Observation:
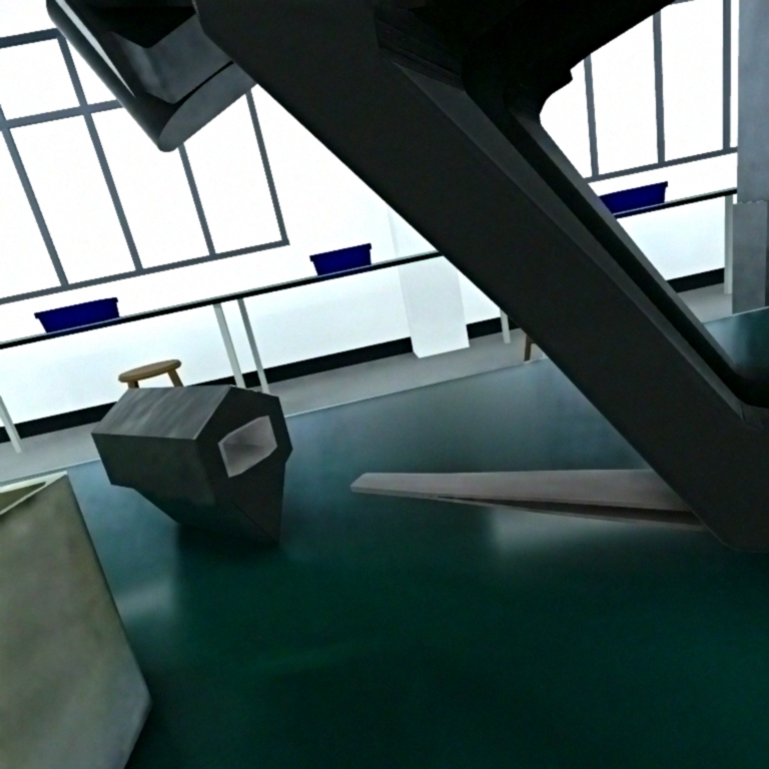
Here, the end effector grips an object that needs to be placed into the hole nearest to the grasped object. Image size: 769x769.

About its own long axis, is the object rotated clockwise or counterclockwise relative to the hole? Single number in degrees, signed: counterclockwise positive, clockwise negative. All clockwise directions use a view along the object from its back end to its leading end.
0
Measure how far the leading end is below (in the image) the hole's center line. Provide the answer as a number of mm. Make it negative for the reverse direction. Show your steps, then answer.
Leading end at (359, 482), hole at (249, 445)
Gap along the axis ≈ 32.1 mm
Pushed straight in, it lands at (243, 469)
Its miss has a component of 25.1 px down in the image
Scale that way ≈ 4.45 px/mm
Offset = 25.1 / 4.45 = 5.6 mm
So: 5.6
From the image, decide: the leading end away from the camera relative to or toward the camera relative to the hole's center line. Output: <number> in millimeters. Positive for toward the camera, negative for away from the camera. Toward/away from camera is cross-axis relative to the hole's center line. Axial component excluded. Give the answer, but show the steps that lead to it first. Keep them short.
Leading end at (359, 482), hole at (249, 445)
Gap along the axis ≈ 32.1 mm
Pushed straight in, it lands at (243, 469)
Its miss has a component of 2.5 px toward the camera
Scale that way ≈ 3.4 px/mm
Offset = 2.5 / 3.4 = 0.7 mm
So: 0.7
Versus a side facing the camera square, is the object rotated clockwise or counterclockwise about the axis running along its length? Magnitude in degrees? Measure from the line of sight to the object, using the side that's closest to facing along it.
30° counterclockwise
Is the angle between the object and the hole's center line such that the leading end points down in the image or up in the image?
Down
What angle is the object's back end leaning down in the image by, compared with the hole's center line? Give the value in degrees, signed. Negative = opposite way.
-3
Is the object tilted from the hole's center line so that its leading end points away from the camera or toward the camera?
Away
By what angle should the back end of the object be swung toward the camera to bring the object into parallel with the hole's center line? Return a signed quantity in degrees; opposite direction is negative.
-5
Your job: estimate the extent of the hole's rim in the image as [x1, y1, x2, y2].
[221, 416, 274, 475]
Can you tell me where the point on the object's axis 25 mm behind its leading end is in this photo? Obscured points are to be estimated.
(480, 487)
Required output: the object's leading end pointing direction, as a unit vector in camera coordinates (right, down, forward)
[-0.80, 0.09, 0.60]
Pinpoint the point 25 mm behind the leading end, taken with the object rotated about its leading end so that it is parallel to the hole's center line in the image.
(486, 495)
